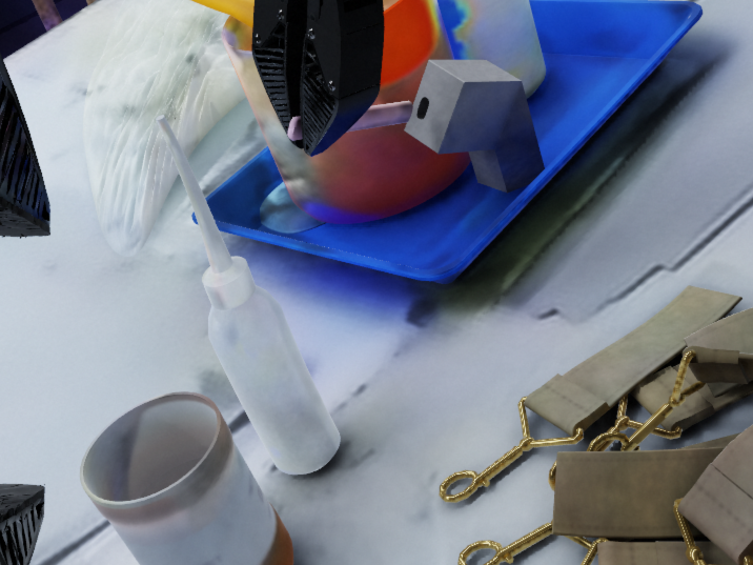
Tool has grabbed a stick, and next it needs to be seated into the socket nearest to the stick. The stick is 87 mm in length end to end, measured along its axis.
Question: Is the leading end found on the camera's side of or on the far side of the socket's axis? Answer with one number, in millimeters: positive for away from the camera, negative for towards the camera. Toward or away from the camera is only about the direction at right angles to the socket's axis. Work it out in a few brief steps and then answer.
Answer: Leading end at (409, 111), socket at (423, 108)
Gap along the axis ≈ 14.6 mm
Pushed straight in, it lands at (427, 110)
Its miss has a component of 4.1 px towards the camera
Scale that way ≈ 1.36 px/mm
Offset = 4.1 / 1.36 = 3.0 mm
So: -3.0
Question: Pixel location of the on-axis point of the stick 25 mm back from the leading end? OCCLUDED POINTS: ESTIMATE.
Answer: (377, 116)
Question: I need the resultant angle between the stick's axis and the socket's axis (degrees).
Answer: 4
